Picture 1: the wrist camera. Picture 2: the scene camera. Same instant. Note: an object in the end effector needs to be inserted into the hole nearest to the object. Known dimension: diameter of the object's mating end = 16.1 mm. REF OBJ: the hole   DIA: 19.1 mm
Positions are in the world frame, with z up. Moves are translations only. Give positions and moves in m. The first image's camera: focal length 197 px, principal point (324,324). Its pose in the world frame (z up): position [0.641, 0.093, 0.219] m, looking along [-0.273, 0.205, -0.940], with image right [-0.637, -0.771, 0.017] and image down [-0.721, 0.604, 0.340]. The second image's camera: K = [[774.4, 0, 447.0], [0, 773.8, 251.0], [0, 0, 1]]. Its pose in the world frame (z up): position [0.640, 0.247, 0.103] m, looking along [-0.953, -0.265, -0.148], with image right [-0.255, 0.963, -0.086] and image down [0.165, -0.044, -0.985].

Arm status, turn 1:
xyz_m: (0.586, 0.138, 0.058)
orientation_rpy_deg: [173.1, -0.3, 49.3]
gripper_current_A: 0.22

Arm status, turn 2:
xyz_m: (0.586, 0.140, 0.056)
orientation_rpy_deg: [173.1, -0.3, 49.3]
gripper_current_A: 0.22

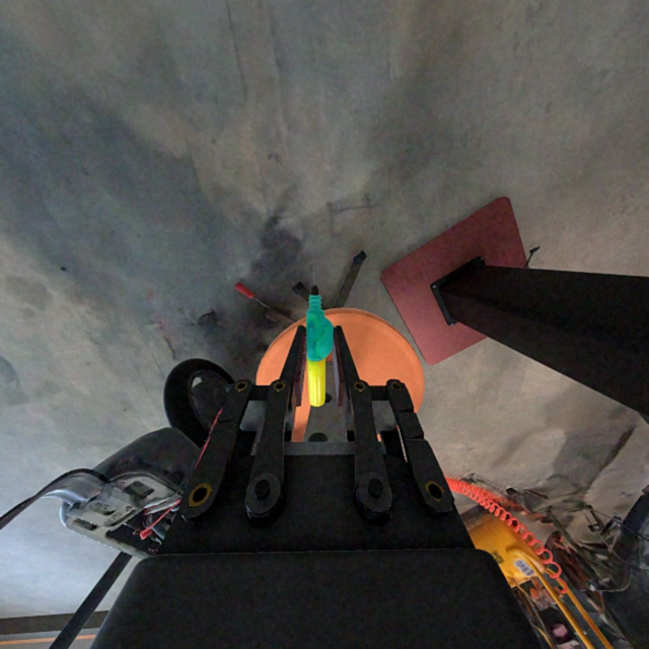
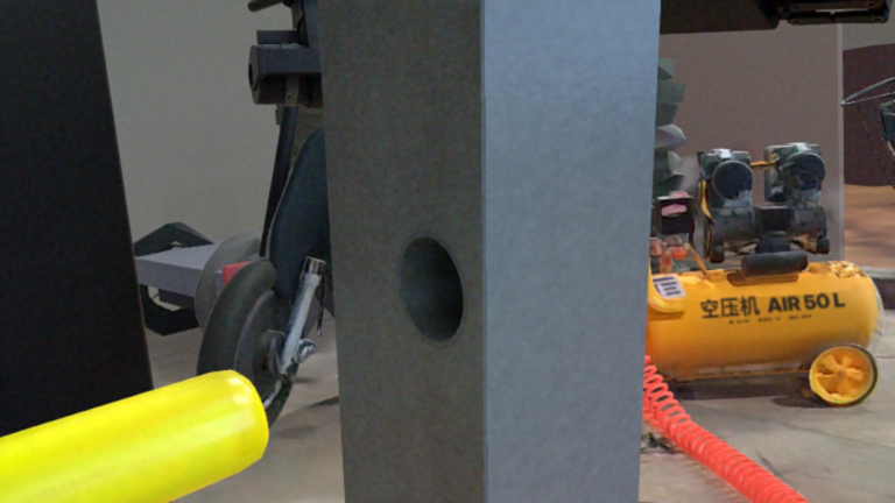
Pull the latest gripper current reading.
0.22 A
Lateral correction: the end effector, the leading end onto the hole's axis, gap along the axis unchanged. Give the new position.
(0.586, 0.140, 0.069)
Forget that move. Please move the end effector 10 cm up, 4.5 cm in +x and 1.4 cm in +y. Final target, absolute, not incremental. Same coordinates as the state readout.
(0.631, 0.154, 0.156)
